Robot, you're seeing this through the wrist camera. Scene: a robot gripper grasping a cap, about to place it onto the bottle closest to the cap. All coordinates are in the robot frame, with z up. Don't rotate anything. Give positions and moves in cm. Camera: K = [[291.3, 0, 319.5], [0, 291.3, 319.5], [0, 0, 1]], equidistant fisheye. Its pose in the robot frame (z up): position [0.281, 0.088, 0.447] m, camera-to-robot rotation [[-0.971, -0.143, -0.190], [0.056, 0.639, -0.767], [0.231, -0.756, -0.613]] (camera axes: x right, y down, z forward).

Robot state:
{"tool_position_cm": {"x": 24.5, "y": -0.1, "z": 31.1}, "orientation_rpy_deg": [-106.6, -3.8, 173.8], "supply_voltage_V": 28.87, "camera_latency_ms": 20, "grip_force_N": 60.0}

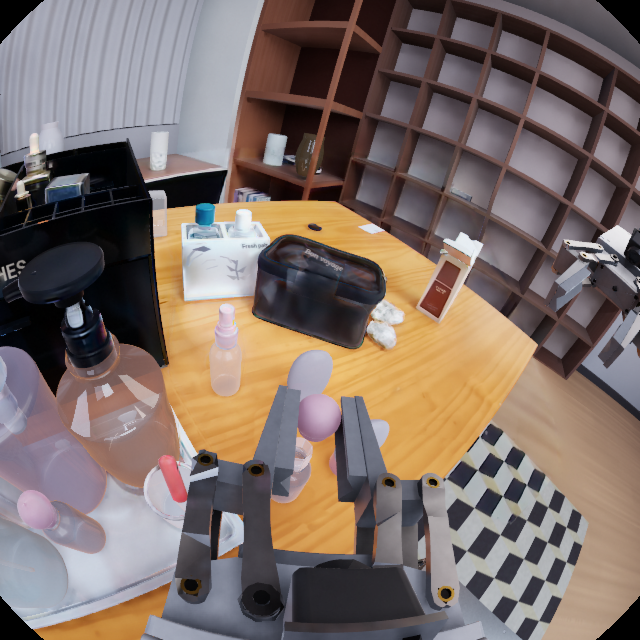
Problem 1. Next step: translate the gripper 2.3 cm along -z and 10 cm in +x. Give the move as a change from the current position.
{"x": 10.0, "y": 0.0, "z": -2.3}
